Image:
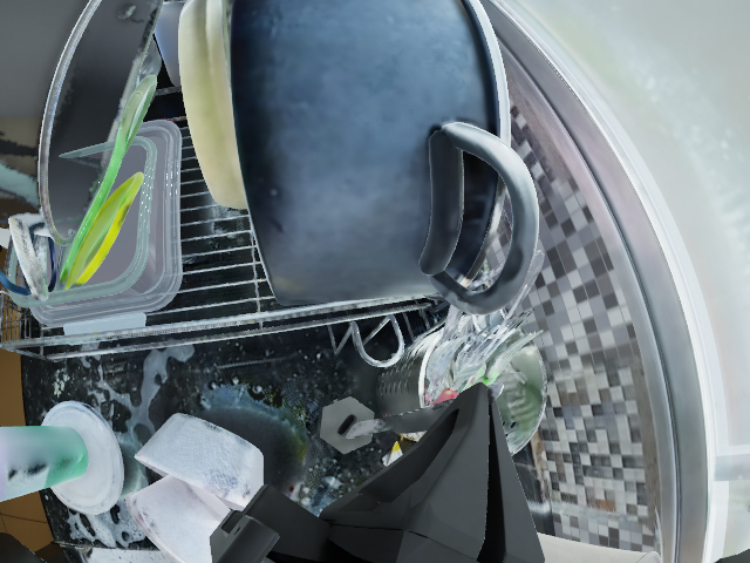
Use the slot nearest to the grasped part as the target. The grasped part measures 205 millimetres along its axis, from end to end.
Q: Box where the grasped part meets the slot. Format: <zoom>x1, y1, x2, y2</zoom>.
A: <zoom>280, 380, 400, 500</zoom>
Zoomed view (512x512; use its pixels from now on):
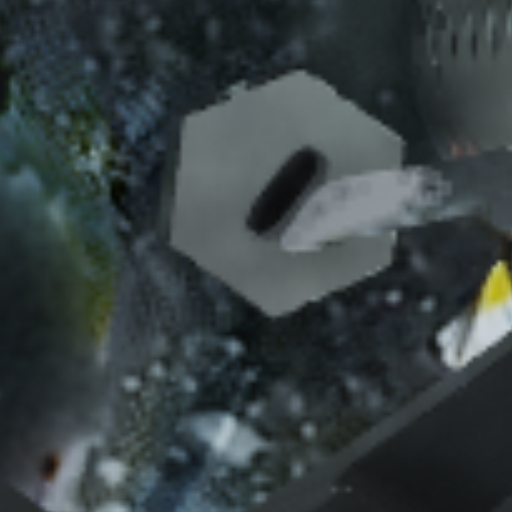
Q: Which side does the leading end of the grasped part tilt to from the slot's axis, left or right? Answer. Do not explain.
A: left
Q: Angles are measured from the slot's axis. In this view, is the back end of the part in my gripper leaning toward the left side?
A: No
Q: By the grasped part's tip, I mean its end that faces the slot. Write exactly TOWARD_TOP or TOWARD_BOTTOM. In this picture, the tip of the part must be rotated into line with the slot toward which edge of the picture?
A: TOWARD_TOP
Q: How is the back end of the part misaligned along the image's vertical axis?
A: Tilted up
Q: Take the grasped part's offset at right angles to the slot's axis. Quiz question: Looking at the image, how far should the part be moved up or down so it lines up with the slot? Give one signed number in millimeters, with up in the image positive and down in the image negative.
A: +5 mm
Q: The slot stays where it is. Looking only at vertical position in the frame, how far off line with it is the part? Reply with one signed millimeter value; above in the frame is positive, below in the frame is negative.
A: -5 mm
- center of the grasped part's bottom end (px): x=300, y=218
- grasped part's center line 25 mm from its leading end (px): x=333, y=213
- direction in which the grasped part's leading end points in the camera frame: [-0.33, 0.46, 0.83]
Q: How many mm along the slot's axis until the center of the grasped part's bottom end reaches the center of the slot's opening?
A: Hard to tell when looking along the axis: about 0 to 24 mm. A look from the side would help.
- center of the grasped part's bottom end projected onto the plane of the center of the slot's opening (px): x=297, y=217
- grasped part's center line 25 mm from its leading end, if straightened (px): x=322, y=231
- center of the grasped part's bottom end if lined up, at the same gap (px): x=290, y=194
